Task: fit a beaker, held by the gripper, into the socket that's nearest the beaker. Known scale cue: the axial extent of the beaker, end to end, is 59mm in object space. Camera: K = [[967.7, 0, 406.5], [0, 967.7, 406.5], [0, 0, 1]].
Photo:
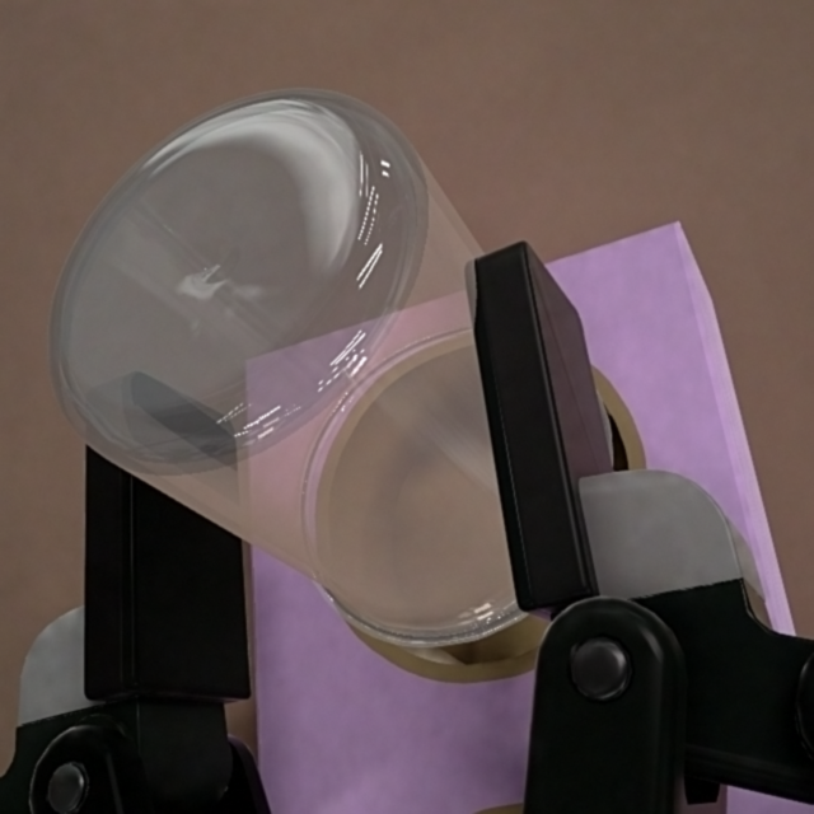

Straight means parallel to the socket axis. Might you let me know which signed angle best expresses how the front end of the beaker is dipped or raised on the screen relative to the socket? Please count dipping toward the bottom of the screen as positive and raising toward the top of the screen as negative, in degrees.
+8°
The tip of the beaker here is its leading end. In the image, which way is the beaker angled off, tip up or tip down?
Tip down
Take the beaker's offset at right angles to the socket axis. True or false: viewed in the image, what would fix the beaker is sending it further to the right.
False
